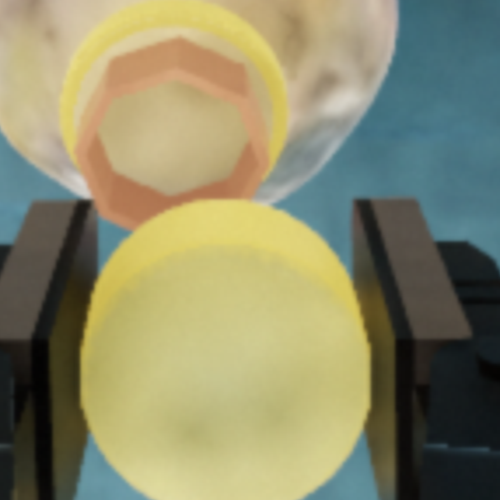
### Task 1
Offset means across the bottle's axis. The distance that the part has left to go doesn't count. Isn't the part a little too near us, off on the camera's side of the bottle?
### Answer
No
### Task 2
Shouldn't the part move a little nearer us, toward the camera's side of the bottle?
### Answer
Yes
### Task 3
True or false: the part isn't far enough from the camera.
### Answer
False
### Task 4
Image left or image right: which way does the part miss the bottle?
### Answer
Image right
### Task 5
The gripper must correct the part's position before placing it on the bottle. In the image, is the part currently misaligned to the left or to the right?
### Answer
To the right
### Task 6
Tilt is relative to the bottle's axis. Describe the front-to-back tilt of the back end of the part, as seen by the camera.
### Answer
Leaning toward the camera
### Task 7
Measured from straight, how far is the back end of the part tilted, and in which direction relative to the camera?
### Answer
8°, toward the camera
